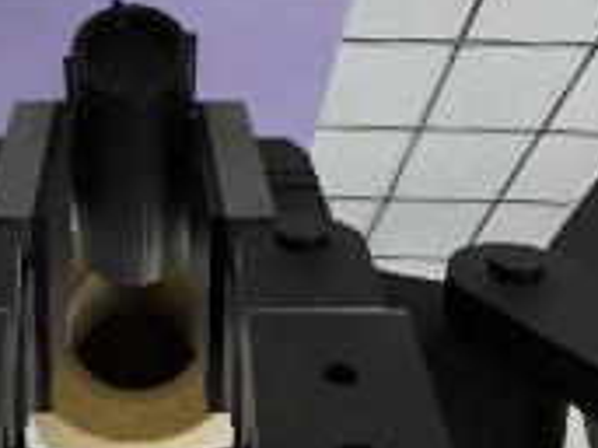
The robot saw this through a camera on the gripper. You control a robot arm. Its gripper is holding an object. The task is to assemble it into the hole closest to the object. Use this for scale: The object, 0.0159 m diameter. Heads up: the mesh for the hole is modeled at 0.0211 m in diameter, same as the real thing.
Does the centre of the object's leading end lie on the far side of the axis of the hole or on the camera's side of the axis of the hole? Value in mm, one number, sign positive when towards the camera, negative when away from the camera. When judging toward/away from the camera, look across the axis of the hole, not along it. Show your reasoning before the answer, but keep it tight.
Leading end at (132, 235), hole at (135, 323)
Gap along the axis ≈ 25.5 mm
Pushed straight in, it lands at (131, 305)
Its miss has a component of 18.0 px away from the camera
Scale that way ≈ 6.15 px/mm
Offset = 18.0 / 6.15 = 2.9 mm
Answer: -2.9

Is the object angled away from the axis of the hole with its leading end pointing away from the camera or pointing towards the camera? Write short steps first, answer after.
If it were straight, the object would be seen about 25° from end-on
It's seen about 30° from end-on
Its back end leans 30 - 25 = 5° away from the camera, so its leading end points towards the camera
Answer: Towards

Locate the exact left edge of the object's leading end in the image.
(74, 235)

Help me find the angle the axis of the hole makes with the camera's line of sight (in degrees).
21

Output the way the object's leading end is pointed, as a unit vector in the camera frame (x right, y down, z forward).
[-0.01, 0.63, 0.78]
